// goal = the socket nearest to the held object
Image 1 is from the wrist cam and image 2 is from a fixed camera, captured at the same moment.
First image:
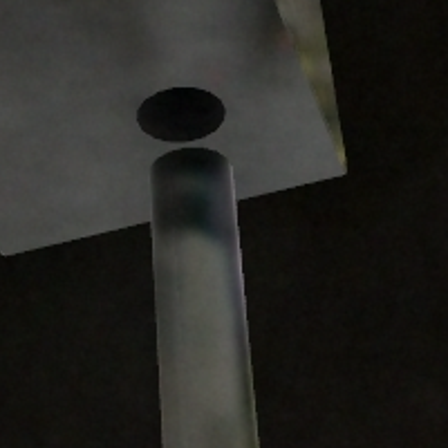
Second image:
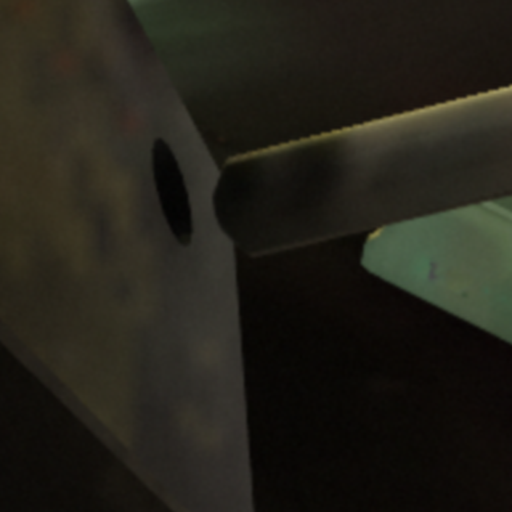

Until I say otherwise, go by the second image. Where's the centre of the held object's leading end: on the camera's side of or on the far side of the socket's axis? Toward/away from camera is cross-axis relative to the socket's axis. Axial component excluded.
Far side

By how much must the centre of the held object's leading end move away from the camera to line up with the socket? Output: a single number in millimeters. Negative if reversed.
-2.5

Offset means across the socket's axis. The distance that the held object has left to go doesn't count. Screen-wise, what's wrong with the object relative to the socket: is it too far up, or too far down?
It's too far down on the screen.

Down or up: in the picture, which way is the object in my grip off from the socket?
down
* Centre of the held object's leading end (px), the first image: (189, 157)
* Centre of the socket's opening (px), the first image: (181, 115)
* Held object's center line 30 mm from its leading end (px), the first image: (207, 404)
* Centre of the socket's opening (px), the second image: (173, 192)
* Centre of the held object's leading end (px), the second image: (219, 213)
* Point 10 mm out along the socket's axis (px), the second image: (281, 165)
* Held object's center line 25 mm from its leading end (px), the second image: (493, 145)
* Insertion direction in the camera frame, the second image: [-0.96, 0.22, 0.14]
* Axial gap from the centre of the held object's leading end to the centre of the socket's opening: 3.1 mm
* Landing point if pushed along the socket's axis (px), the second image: (187, 220)
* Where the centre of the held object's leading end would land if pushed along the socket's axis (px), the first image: (187, 135)
